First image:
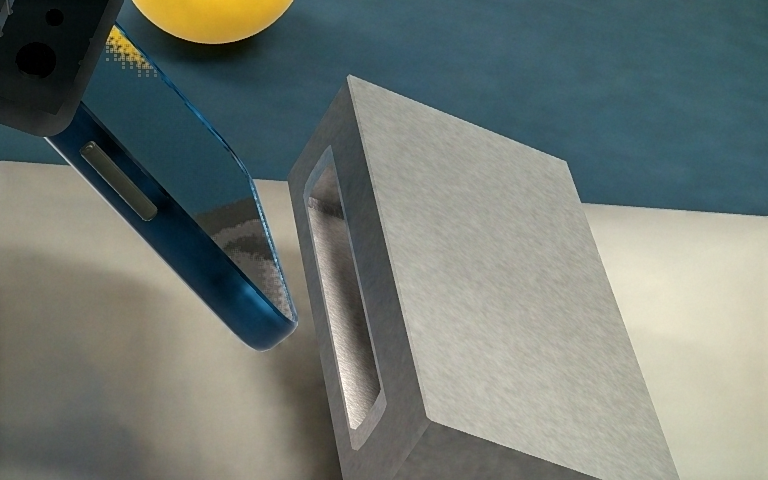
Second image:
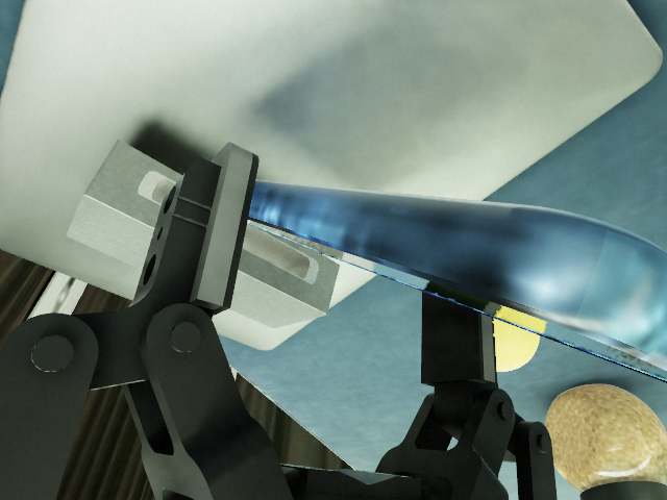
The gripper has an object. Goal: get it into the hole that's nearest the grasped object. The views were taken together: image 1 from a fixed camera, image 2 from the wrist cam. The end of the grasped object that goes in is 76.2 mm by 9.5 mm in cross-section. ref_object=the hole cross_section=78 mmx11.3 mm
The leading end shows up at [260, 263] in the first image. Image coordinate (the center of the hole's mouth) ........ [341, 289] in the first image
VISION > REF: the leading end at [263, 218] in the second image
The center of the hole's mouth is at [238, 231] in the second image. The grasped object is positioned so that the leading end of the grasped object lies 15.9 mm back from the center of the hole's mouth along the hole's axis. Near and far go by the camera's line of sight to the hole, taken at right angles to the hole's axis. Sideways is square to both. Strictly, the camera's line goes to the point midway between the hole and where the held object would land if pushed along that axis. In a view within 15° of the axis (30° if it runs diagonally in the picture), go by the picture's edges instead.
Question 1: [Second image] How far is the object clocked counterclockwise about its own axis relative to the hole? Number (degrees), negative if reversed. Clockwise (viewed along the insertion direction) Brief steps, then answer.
Across its leading end, its midline runs from [259, 228] to [266, 209]
Matched to the hole, that would run from [257, 227] to [268, 209]
So it's rolled about 8° counterclockwise
Answer: 8
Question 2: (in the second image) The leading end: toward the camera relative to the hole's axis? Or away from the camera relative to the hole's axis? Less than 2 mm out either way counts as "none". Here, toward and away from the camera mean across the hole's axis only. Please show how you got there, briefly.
The second image: leading end at [263, 218], hole at [238, 231]
The first image: leading end at [260, 263], hole at [341, 289]
Let g be the gap along the axis, d the offset away from the second image's camera, and s the offset downward in the second image
s ≈ 1.5 mm
In the second image it looks 11.5 mm out along the axis: 0.5 g + 0.86 d - 0.01 s = 11.5
In the first image it looks 16.4 mm out along the axis: 0.93 g + 0.32 d + 0.18 s = 16.4
Solving: g = 15.9 mm, d = 4.1 mm
Answer: Away
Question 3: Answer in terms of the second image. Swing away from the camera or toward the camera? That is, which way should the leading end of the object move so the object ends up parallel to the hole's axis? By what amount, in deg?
Toward, 20°
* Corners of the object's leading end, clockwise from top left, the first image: [221, 203], [254, 177], [305, 331], [267, 360]
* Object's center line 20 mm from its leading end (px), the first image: [196, 195]
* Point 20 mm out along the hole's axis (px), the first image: [250, 256]
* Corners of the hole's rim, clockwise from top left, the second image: [161, 176], [311, 259], [305, 279], [149, 197]
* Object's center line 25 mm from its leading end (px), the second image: [286, 225]
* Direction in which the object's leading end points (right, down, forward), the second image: [-0.49, -0.17, 0.86]
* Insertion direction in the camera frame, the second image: [-0.58, 0.26, 0.77]
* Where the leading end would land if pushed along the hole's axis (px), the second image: [247, 229]
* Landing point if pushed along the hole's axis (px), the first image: [332, 289]
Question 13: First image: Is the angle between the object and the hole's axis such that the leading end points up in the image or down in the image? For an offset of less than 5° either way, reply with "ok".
Down
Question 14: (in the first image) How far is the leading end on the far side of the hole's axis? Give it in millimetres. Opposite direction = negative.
4.3
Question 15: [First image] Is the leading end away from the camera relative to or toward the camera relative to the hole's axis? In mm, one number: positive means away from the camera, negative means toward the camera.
4.3
